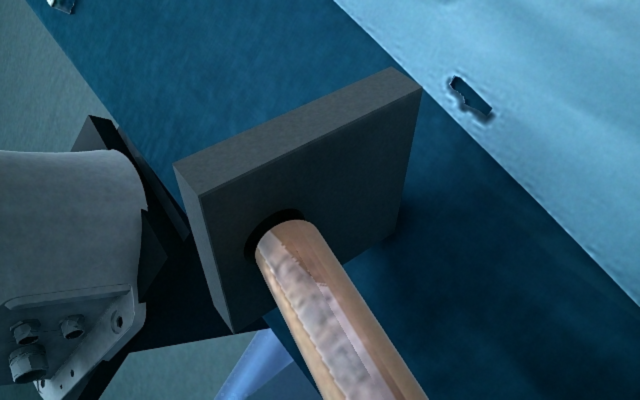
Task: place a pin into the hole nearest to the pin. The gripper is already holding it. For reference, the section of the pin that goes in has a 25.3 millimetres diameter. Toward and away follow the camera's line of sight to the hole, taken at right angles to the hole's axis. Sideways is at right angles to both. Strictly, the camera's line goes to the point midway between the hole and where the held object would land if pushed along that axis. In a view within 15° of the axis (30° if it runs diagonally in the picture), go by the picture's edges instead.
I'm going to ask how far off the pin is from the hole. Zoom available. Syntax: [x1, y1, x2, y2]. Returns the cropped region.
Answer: [210, 160, 450, 400]
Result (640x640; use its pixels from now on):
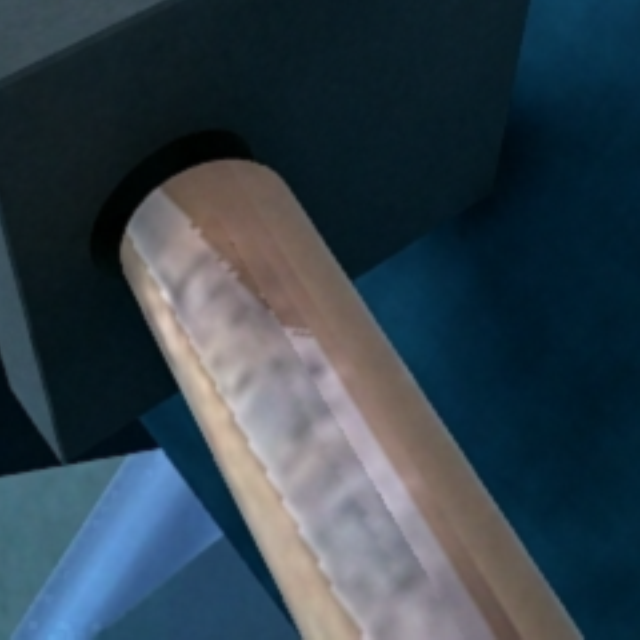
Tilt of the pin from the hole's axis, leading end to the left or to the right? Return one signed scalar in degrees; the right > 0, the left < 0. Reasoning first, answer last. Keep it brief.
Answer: Leading end at [201, 220]
50 mm back along its center line: [369, 515]
If it were straight, that would be at [439, 491]
The difference has a component of 67.5 px to the left
At about 8.7 px/mm, that's 67.5 / 8.7 = 7.8 mm
Its tail end leans asin(7.8 / 50) = 9° that way, so its leading end points to the right
Answer: 9
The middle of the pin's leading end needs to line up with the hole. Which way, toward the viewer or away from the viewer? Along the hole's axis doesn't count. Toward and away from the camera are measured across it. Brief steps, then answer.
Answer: Leading end at [201, 220], hole at [174, 206]
Gap along the axis ≈ 3.5 mm
Pushed straight in, it lands at [187, 204]
Its miss has a component of 6.8 px away from the viewer
Scale that way ≈ 3.83 px/mm
Offset = 6.8 / 3.83 = 1.8 mm
Answer: toward
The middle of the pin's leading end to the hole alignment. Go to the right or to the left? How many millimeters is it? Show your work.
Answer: Leading end at [201, 220], hole at [174, 206]
Gap along the axis ≈ 3.5 mm
Pushed straight in, it lands at [187, 204]
Its miss has a component of 11.1 px to the right
Scale that way ≈ 7.19 px/mm
Offset = 11.1 / 7.19 = 1.5 mm
Answer: left, 1.5 mm
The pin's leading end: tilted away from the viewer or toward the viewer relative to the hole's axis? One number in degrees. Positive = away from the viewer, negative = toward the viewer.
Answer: 9
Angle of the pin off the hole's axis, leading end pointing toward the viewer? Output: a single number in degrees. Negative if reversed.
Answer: -9
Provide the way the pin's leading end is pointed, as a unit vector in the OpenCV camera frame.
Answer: [-0.43, -0.61, 0.67]
